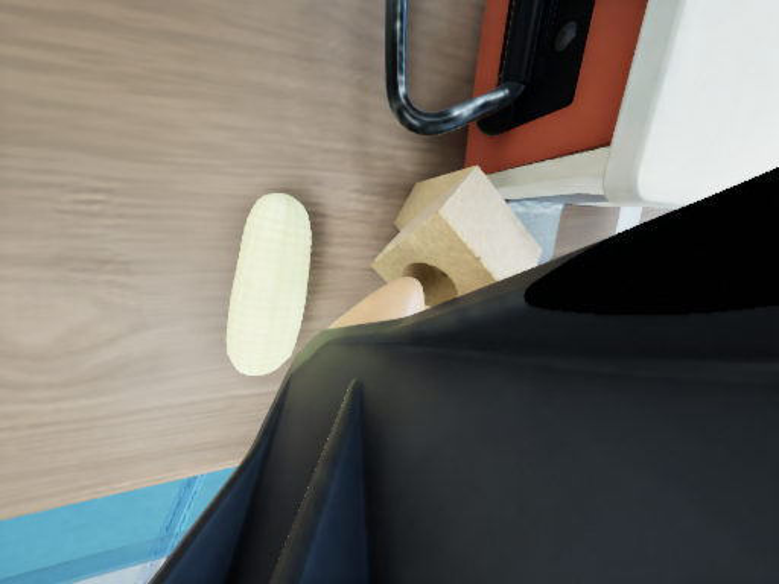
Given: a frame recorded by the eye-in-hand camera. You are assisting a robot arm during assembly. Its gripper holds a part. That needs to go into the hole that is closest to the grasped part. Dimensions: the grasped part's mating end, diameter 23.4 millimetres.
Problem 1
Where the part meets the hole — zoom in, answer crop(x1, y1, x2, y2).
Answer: crop(350, 150, 540, 340)
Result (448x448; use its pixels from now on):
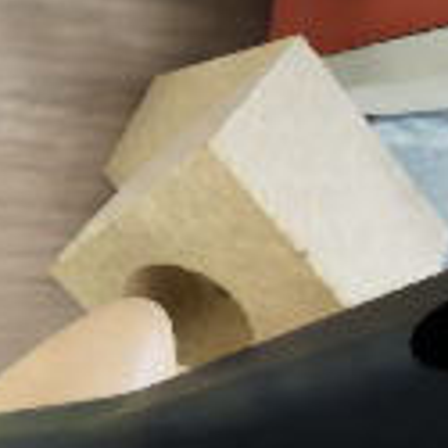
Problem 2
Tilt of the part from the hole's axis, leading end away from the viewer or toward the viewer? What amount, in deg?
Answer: Toward, 9°
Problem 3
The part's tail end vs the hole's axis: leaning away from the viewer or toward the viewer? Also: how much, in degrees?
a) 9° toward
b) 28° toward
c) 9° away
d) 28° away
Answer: c
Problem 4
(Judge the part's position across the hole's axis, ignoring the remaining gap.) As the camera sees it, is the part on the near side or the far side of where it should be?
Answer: the near side
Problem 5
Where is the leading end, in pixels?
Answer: (151, 305)
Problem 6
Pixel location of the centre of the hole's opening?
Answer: (185, 321)
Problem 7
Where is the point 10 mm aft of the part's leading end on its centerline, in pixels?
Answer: (119, 360)
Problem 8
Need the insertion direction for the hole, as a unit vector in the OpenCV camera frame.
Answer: [0.51, -0.66, 0.54]
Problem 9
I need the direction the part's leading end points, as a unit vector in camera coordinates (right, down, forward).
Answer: [0.49, -0.77, 0.41]
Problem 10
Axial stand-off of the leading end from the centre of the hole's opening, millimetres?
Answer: 11.1 mm
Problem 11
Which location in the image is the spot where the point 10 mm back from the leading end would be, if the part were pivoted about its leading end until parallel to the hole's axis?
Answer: (117, 353)
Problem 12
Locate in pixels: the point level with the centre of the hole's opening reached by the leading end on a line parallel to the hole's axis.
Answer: (184, 260)
